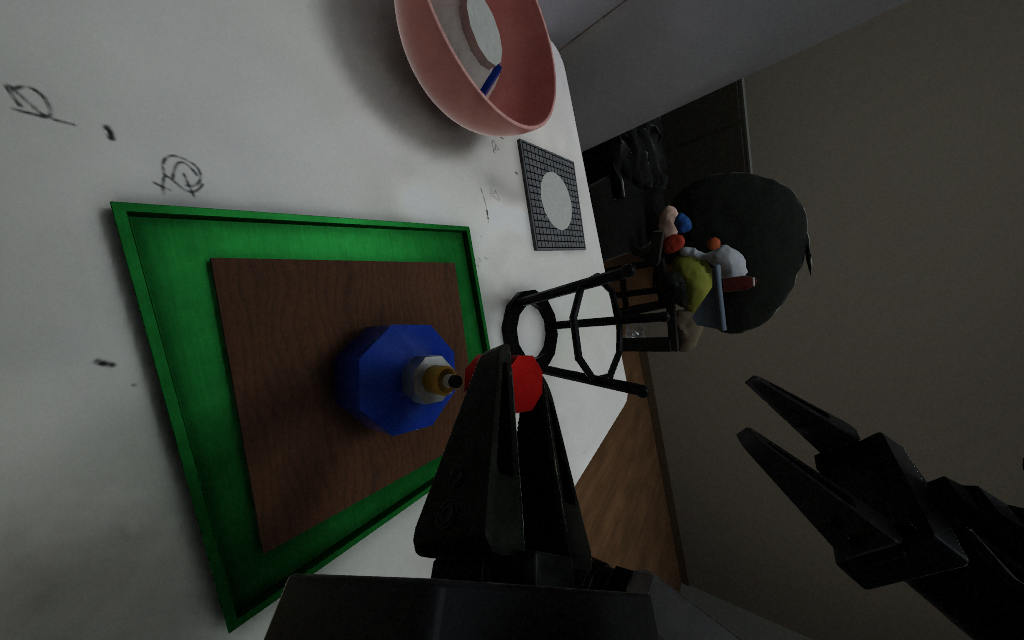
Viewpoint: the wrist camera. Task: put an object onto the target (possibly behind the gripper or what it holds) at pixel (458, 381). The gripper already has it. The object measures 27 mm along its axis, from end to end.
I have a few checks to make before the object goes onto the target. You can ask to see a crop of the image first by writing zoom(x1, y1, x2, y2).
zoom(430, 310, 560, 440)
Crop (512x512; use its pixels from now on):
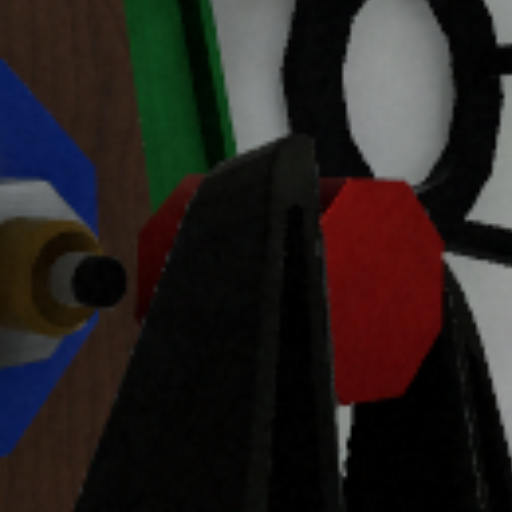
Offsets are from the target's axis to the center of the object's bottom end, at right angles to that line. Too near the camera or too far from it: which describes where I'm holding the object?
Too far from it.
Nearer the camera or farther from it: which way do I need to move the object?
Nearer the camera.
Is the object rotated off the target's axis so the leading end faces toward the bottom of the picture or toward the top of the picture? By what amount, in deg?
up, 0.5 degrees
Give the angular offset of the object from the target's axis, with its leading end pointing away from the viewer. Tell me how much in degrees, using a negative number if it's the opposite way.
1.8
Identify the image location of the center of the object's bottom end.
[211, 272]
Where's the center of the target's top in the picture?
[112, 283]
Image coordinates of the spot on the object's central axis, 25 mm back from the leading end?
[363, 287]
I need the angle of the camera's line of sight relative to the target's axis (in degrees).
39.7 degrees
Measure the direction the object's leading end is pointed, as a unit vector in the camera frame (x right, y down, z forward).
[-0.73, 0.06, 0.68]
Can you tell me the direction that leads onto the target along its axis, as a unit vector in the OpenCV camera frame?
[-0.76, 0.06, 0.65]
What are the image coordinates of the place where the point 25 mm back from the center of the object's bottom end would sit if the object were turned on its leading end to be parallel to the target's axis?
[368, 286]
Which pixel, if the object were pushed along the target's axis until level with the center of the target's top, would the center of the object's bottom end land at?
[126, 264]
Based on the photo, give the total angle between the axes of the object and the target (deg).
1.9 degrees
